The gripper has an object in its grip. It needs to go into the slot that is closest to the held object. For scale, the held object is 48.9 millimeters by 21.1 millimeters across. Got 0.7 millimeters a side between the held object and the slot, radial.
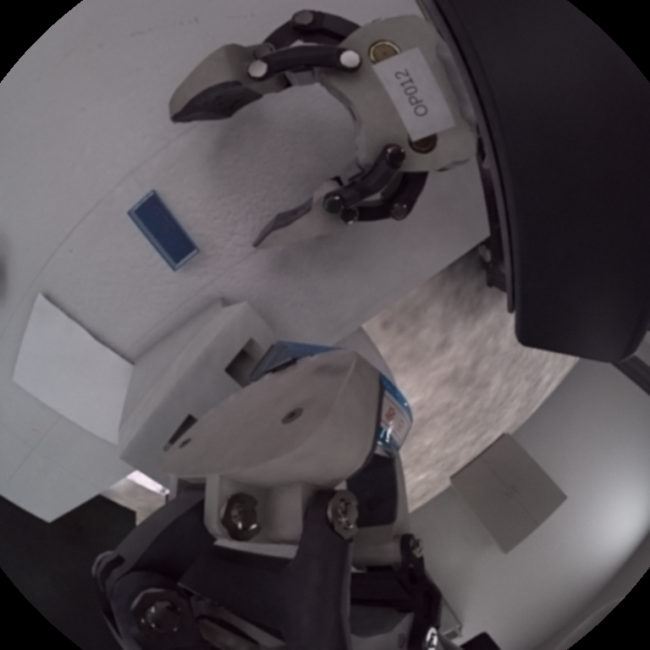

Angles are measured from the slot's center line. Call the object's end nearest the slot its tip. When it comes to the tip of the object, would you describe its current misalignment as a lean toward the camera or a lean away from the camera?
Away

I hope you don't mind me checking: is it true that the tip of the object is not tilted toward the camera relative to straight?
Yes

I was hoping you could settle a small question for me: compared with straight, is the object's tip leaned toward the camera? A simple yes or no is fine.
No

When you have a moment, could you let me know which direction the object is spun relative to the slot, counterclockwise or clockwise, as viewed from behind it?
Counterclockwise

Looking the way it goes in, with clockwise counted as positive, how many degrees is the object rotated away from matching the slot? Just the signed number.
-4

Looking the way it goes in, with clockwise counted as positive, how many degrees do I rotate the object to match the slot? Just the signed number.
+4
